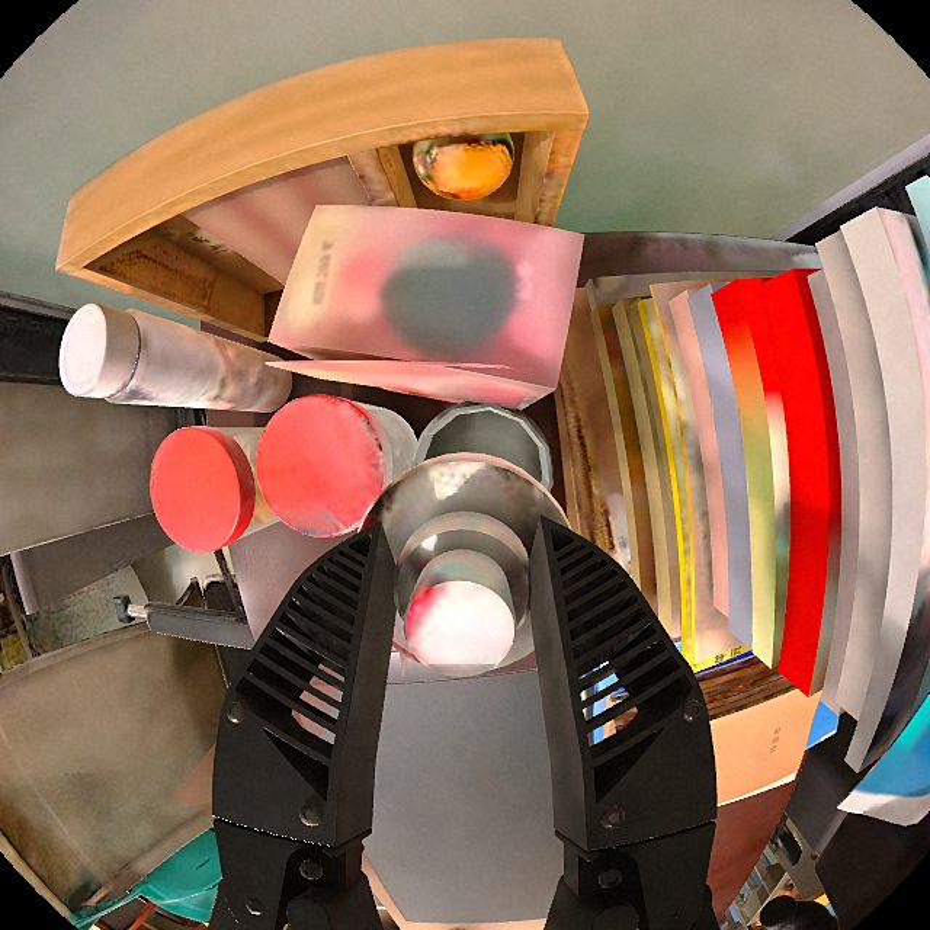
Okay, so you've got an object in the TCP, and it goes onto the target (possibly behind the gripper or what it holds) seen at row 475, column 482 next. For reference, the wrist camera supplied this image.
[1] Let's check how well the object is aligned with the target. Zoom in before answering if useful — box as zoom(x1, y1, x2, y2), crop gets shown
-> zoom(220, 350, 580, 710)
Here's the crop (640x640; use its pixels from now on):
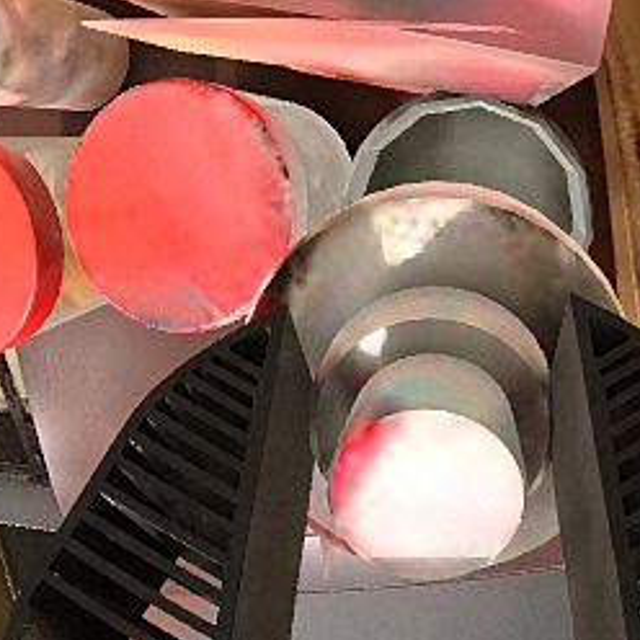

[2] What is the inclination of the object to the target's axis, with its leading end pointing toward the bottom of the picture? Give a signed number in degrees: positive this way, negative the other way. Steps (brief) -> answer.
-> Leading end at [438, 359]
50 mm back along its center line: [427, 479]
If it were straight, that would be at [417, 488]
The difference has a component of 8.2 px toward the top of the picture
At about 8.08 px/mm, that's 8.2 / 8.08 = 1.0 mm
Its tail end leans asin(1.0 / 50) = 1° that way, so its leading end points toward the bottom of the picture
Answer: 1

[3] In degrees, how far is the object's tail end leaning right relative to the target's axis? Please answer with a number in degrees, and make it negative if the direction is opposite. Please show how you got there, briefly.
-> Leading end at [438, 359]
50 mm back along its center line: [427, 479]
If it were straight, that would be at [417, 488]
The difference has a component of 10.4 px right
At about 9.22 px/mm, that's 10.4 / 9.22 = 1.1 mm
Its tail end leans asin(1.1 / 50) = 1° that way, so its leading end points left
Answer: 1

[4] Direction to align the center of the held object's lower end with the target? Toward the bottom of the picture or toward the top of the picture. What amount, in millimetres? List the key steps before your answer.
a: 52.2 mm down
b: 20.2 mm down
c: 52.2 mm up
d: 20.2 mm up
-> Leading end at [438, 359], target at [466, 222]
Gap along the axis ≈ 34.8 mm
Pushed straight on, it lands at [445, 313]
Its miss has a component of 91.7 px toward the bottom of the picture
Scale that way ≈ 4.55 px/mm
Offset = 91.7 / 4.55 = 20.2 mm
Answer: d
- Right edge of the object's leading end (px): [613, 357]
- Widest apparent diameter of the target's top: 251 px
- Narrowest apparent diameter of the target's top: 247 px
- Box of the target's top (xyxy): [341, 95, 592, 345]
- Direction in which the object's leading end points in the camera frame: [0.03, -0.06, 1.00]
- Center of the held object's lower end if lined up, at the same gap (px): [465, 244]
